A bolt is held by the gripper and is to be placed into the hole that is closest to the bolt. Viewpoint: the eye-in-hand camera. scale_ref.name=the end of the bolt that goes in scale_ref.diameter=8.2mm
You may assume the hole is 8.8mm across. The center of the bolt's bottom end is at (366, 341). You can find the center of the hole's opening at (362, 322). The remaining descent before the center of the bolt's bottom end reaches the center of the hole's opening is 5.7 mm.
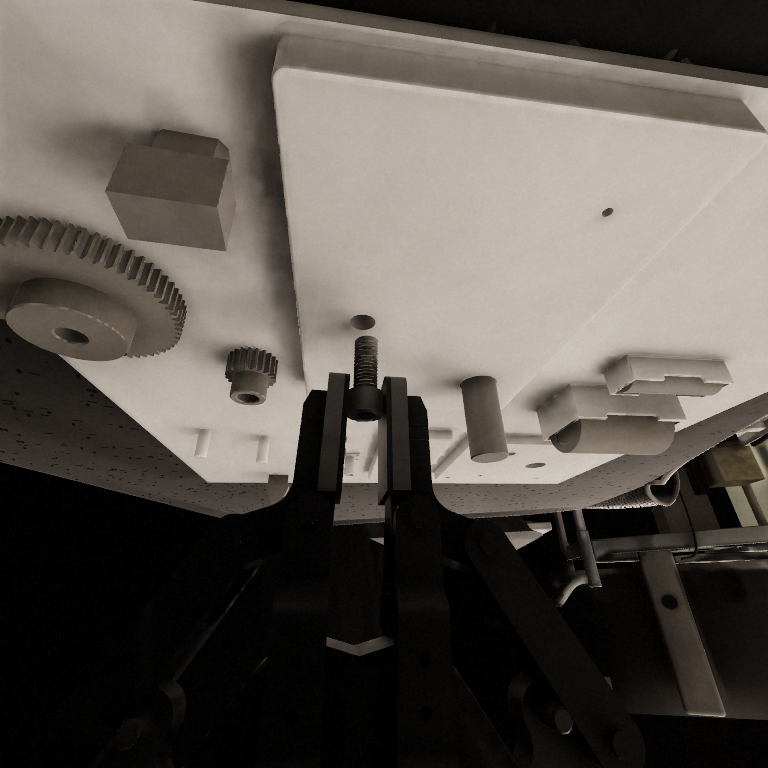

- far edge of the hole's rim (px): (362, 330)
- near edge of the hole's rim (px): (362, 315)
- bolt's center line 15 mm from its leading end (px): (365, 379)
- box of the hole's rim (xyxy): [349, 315, 374, 330]
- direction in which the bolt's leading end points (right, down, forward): [0.00, -0.91, 0.41]
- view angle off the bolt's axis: 59 degrees
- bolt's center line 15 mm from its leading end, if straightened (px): (366, 378)
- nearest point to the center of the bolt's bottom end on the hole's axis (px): (362, 336)
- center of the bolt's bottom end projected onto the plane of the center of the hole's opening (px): (366, 328)
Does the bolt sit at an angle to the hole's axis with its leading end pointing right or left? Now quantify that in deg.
1 degree right
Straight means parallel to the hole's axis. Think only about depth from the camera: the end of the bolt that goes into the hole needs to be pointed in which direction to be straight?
Away from the camera
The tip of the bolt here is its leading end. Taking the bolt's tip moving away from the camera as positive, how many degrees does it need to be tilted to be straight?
3°
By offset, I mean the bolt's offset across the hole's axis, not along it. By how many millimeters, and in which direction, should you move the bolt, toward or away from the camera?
3.1 mm toward the camera
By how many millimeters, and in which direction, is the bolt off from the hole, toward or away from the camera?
3.1 mm away from the camera
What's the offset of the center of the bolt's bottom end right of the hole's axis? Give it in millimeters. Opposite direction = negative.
1.4
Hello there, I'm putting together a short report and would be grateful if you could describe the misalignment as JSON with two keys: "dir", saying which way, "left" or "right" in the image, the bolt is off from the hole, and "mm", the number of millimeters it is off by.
{"dir": "right", "mm": 1.4}
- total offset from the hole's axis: 3.5 mm
